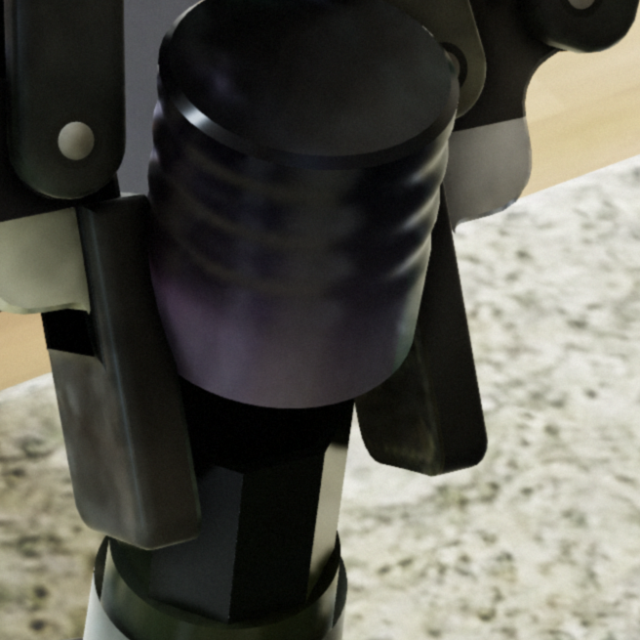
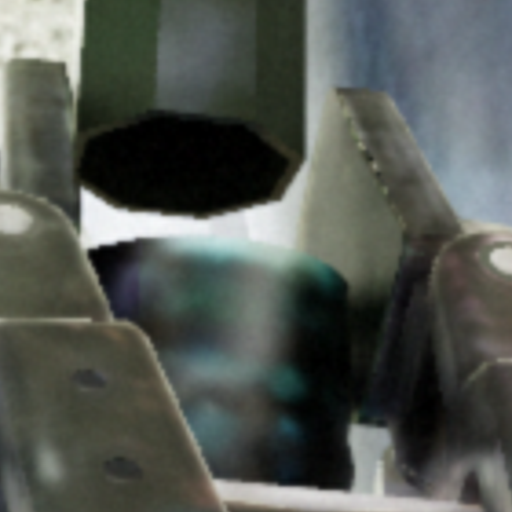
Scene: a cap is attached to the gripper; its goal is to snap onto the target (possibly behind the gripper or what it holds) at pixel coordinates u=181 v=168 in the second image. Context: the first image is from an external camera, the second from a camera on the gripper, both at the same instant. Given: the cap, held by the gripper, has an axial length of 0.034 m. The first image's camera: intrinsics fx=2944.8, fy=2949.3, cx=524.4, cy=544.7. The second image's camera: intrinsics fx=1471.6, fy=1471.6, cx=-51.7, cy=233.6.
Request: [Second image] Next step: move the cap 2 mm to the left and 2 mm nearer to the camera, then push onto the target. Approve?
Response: Yes. It's already straight, so go ahead.
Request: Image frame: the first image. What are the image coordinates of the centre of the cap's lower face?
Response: (275, 310)
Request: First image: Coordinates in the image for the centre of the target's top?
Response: (241, 392)
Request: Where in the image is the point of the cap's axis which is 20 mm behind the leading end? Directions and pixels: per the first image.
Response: (294, 170)
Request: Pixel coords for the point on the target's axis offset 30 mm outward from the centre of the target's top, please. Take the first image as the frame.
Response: (261, 187)
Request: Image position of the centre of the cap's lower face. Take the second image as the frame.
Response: (195, 294)
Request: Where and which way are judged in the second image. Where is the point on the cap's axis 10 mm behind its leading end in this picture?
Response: (193, 386)
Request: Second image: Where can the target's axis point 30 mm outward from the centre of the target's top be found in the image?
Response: (171, 441)
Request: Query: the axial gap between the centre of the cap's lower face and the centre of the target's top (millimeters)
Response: 13
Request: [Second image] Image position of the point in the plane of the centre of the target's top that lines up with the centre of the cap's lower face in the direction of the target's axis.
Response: (198, 178)
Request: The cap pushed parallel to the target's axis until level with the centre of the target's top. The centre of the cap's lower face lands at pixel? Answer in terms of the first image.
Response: (266, 398)
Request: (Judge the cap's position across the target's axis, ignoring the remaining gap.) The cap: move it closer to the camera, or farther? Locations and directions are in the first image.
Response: Farther
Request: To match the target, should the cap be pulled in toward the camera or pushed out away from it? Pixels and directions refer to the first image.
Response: Pushed out
